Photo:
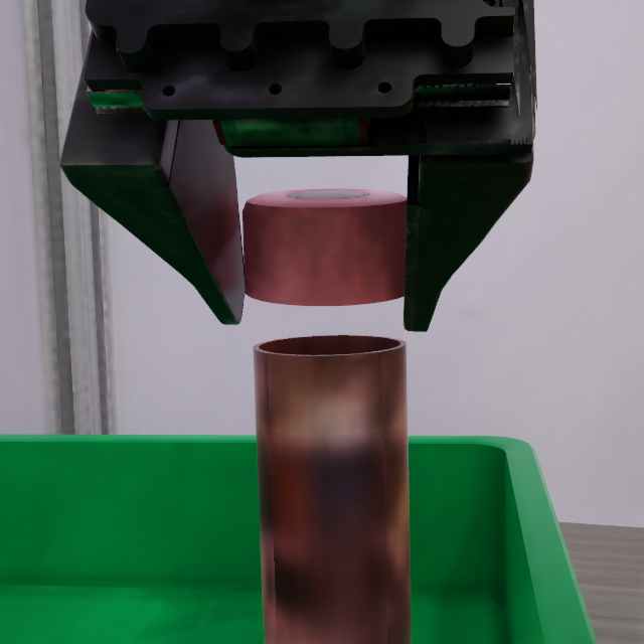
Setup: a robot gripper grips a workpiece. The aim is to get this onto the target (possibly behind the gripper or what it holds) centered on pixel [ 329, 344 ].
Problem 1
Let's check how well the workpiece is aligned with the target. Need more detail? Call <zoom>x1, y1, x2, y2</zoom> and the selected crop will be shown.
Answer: <zoom>180, 100, 460, 380</zoom>
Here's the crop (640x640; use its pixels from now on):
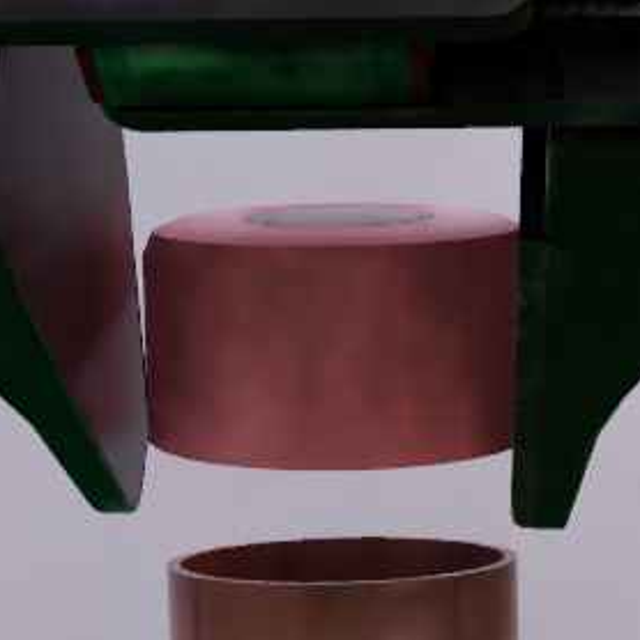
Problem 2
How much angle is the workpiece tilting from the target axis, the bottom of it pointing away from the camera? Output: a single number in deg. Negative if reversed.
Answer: 6
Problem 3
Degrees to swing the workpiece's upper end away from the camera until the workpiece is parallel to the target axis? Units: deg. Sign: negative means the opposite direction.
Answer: 6
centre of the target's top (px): (341, 558)
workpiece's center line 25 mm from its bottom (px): (337, 216)
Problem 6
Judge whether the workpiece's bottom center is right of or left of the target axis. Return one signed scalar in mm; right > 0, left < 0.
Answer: 0
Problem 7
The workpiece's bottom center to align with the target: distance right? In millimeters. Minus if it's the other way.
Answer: 0
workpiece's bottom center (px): (340, 432)
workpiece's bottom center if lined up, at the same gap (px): (338, 430)
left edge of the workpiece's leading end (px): (148, 435)
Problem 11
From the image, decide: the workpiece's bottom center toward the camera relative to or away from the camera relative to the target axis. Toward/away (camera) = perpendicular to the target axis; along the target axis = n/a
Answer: toward
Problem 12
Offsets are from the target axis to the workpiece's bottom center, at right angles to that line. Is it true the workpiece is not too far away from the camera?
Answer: Yes
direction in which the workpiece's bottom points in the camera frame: [0.02, 0.98, 0.22]
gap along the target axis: 15 mm
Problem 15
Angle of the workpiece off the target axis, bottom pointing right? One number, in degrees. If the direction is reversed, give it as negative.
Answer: -1
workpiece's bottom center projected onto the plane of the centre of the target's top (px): (343, 562)
